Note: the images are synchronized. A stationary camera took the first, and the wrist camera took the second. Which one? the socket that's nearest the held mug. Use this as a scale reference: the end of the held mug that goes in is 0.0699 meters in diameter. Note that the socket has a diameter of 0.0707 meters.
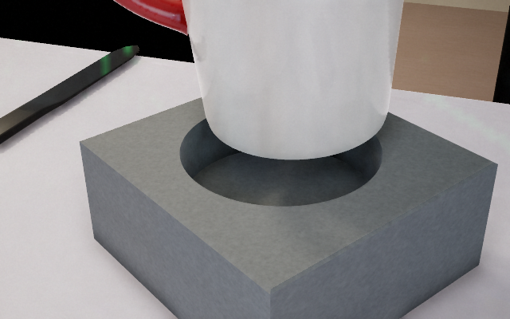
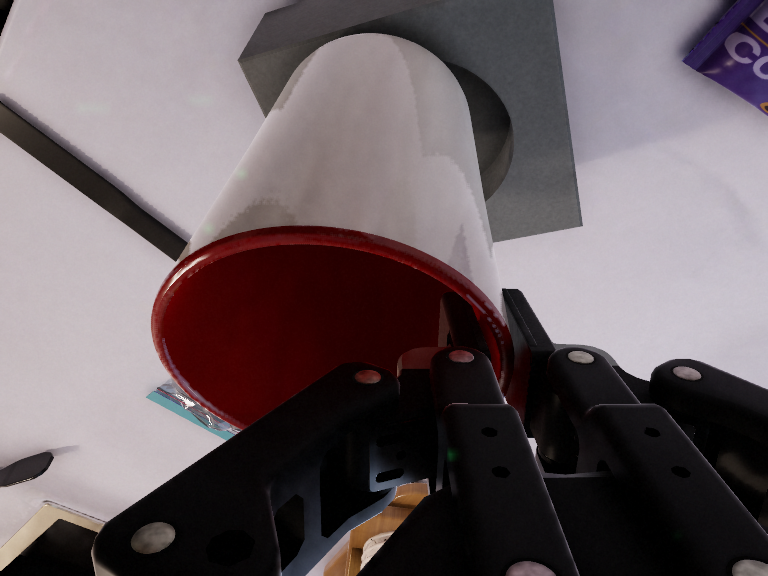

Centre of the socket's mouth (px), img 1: (280, 148)
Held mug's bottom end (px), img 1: (296, 113)
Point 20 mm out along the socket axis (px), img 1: (281, 96)
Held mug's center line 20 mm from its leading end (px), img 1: (294, 63)
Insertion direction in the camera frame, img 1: [0.01, 0.85, 0.52]
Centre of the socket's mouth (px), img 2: (417, 149)
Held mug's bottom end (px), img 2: (376, 121)
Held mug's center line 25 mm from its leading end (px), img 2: (368, 163)
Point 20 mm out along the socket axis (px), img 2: (415, 180)
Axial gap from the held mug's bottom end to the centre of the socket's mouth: 3.6 mm
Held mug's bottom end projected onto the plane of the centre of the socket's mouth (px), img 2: (377, 116)
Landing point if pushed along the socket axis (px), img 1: (296, 121)
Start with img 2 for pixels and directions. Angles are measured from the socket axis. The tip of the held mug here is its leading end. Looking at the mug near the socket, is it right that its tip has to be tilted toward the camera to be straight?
No
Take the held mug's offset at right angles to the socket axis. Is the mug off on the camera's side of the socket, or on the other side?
the camera's side
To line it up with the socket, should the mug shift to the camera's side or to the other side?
the other side
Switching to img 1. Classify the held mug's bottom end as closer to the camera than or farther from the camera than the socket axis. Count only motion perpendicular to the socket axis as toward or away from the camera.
Farther
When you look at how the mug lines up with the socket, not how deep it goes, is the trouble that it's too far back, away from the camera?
Yes
